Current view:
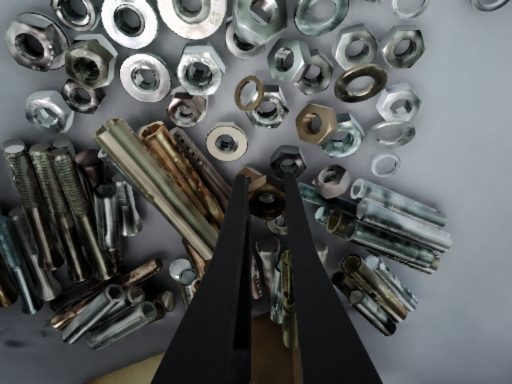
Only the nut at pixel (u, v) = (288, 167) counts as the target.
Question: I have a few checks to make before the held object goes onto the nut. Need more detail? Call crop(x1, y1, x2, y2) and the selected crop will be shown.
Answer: crop(200, 110, 320, 230)
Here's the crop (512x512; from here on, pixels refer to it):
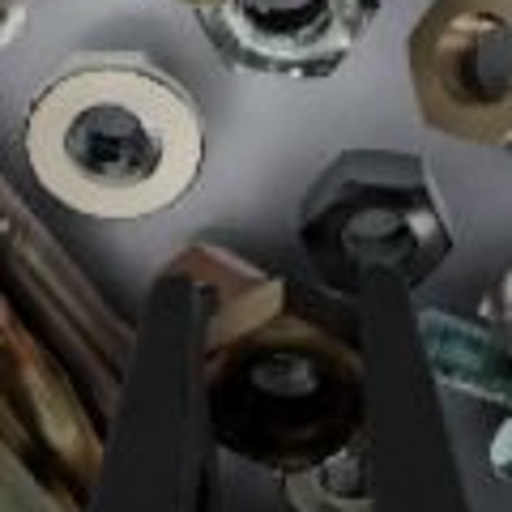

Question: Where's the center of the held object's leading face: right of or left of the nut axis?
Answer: left

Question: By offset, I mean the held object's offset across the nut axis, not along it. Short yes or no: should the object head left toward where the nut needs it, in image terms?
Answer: No

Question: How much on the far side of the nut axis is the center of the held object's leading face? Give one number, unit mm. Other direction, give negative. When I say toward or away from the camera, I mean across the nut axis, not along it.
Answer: 5.7

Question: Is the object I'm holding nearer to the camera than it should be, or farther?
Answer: It's farther than it should be.

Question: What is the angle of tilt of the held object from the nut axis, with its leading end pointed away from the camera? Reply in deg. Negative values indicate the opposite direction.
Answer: 8.6

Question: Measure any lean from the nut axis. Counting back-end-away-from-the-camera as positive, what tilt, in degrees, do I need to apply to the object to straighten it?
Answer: 8.6 degrees

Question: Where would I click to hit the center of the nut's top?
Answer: (377, 243)

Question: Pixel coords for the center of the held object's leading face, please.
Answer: (288, 355)

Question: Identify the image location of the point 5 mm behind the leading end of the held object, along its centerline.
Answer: (287, 385)

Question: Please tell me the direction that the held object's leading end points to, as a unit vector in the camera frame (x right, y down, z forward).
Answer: [0.03, -0.52, 0.85]

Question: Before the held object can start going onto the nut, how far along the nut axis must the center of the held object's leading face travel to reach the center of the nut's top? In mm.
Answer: 8.7 mm

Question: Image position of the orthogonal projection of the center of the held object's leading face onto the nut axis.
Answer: (381, 301)

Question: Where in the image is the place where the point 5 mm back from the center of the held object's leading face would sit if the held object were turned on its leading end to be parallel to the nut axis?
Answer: (288, 392)

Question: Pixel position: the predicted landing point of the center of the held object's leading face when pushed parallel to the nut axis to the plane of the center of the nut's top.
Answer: (287, 296)

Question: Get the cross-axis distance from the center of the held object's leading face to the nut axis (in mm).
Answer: 10.3
